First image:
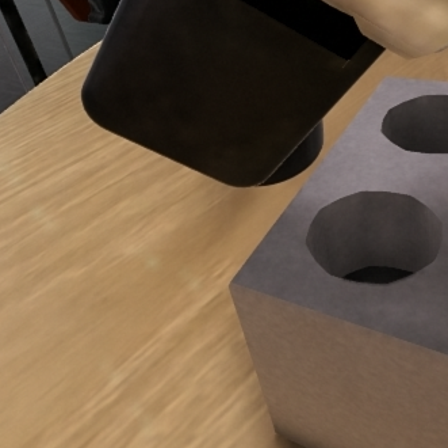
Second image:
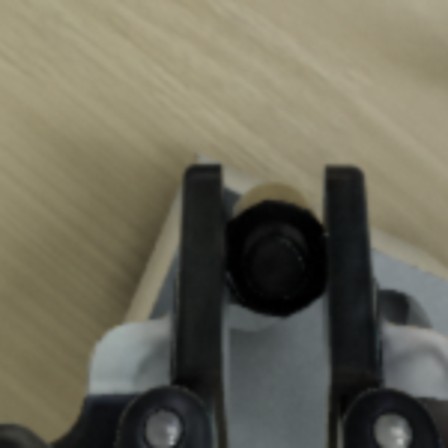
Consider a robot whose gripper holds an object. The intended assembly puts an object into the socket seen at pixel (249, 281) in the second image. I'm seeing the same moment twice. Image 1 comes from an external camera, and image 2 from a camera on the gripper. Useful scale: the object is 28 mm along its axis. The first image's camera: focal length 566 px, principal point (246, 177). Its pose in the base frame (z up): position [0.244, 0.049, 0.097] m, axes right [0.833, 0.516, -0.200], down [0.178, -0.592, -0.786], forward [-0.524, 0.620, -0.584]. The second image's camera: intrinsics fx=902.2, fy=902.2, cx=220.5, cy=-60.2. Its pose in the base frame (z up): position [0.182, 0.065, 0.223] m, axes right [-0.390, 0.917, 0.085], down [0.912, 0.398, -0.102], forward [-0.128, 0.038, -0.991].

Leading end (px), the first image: (265, 145)
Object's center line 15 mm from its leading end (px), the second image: (275, 247)
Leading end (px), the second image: (273, 227)
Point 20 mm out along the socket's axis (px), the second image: (263, 312)
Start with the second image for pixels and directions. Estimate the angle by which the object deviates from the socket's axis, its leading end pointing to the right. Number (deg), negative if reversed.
7
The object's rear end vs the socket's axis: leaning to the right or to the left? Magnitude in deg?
7 degrees left
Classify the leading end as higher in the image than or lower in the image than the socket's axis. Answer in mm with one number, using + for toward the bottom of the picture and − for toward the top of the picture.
-13.4
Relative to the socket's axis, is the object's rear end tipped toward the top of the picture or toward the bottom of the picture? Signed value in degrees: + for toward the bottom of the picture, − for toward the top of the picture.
1
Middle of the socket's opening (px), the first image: (372, 233)
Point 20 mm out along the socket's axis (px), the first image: (361, 113)
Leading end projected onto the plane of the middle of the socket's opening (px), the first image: (282, 224)
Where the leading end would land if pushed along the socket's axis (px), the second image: (263, 211)
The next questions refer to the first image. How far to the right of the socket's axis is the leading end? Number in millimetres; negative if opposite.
-12.9
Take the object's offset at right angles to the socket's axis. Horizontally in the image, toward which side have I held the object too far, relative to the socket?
The left.
